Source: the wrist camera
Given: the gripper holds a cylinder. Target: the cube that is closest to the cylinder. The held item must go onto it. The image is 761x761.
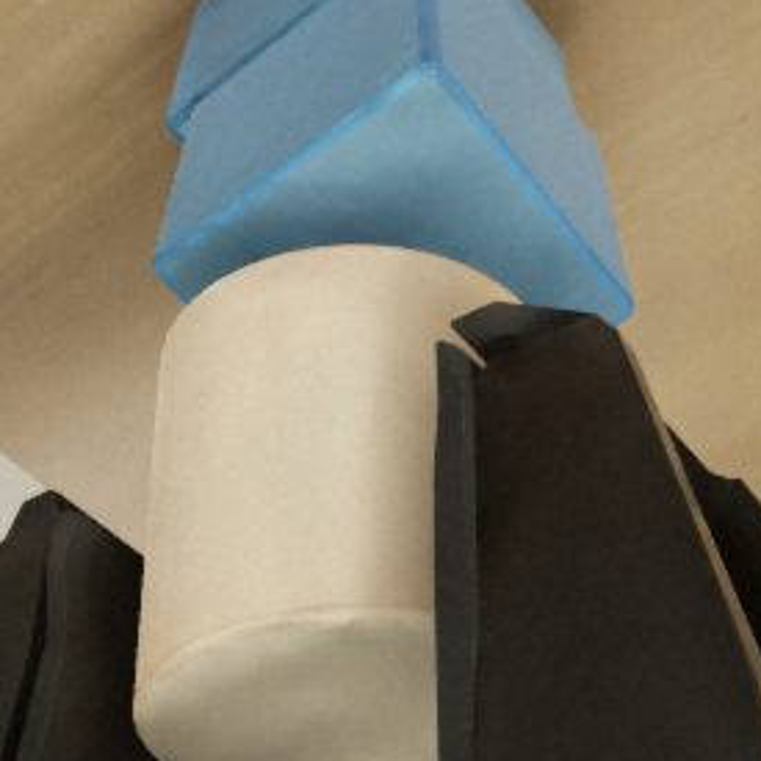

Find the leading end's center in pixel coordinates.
(355, 373)

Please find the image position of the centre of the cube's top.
(395, 291)

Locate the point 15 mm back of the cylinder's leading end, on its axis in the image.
(358, 541)

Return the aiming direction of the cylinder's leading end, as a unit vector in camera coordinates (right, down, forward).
[-0.03, -0.78, 0.63]

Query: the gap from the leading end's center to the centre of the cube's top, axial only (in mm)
7.7

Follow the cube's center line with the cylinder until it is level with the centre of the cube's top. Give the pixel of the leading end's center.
(357, 315)

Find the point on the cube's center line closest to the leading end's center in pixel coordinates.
(394, 348)

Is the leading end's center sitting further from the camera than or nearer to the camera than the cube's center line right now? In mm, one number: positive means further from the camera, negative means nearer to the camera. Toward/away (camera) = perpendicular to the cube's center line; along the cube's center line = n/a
2.4

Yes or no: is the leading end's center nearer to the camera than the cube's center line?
no

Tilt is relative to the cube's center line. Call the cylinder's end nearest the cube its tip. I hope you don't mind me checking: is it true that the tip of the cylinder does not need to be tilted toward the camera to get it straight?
Yes
